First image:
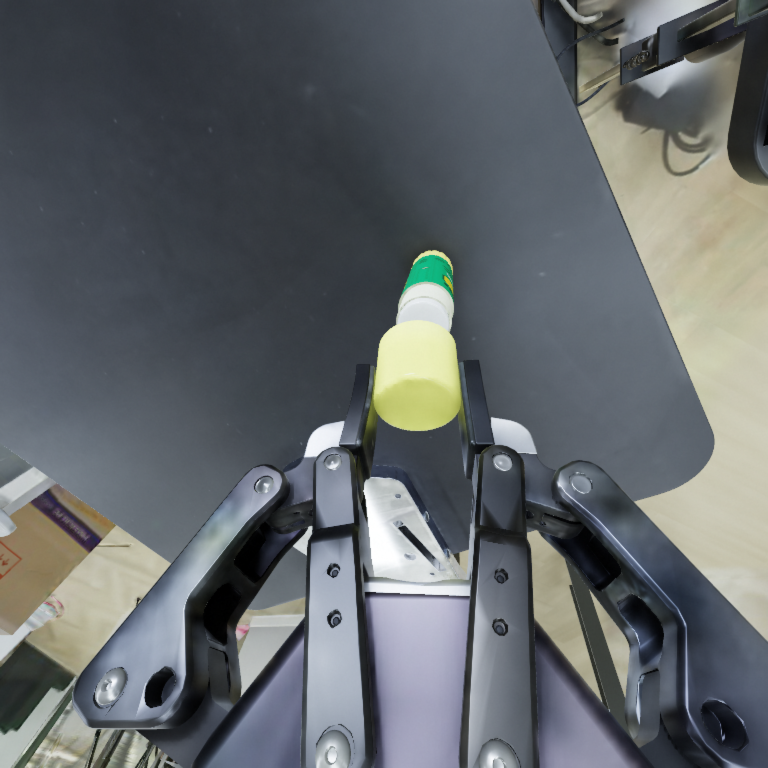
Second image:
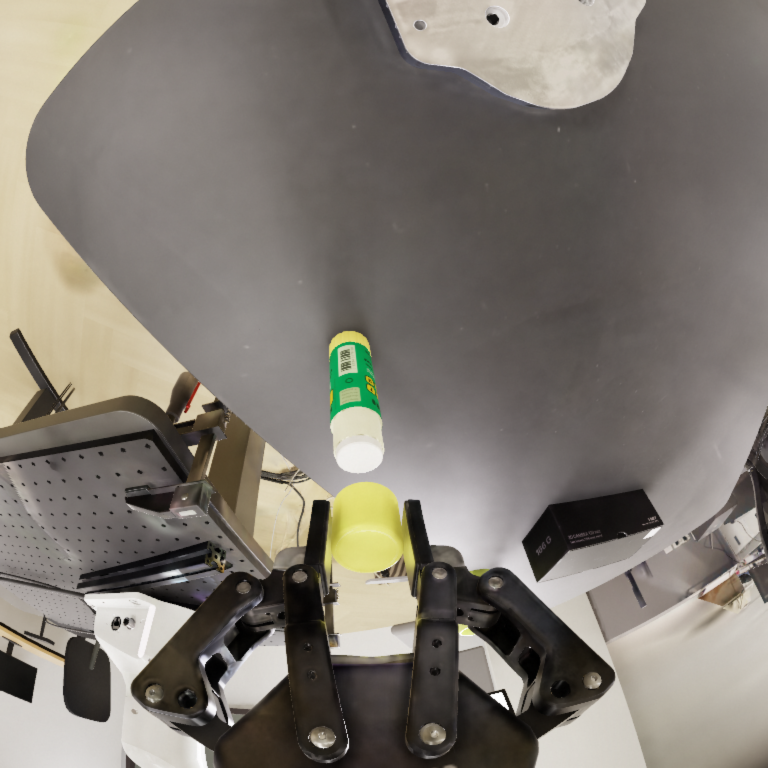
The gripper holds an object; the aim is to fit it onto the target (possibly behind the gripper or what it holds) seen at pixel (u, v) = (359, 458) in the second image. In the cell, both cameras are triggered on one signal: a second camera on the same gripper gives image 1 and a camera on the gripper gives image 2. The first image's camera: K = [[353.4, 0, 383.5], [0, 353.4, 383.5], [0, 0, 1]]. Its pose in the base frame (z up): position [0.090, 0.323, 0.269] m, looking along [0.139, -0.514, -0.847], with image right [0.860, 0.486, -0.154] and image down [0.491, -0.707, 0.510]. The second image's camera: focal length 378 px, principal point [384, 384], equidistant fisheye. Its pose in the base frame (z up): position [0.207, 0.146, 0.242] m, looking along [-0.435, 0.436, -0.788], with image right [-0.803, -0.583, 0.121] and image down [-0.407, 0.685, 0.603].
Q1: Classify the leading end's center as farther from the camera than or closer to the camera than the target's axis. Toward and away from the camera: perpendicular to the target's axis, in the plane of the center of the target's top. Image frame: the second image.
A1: Farther
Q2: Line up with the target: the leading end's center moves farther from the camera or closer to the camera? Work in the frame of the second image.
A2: Closer
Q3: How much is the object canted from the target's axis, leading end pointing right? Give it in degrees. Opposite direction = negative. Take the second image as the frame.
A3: 3
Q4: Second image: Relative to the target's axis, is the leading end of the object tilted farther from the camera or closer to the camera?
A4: Farther
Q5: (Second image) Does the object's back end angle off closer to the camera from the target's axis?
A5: Yes
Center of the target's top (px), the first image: [422, 327]
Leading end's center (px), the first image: [417, 351]
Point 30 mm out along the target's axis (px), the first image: [418, 354]
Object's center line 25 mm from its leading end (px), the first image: [416, 397]
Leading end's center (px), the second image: [365, 507]
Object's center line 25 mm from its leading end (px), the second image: [367, 544]
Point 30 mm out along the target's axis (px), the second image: [364, 505]
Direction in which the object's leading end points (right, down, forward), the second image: [-0.06, -0.36, 0.93]
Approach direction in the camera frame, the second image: [-0.12, -0.60, 0.79]
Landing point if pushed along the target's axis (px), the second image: [360, 460]
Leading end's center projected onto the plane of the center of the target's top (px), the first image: [421, 324]
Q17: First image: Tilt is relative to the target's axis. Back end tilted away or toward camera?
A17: away
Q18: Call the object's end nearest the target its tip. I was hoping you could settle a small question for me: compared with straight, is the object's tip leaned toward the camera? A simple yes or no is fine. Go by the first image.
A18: Yes
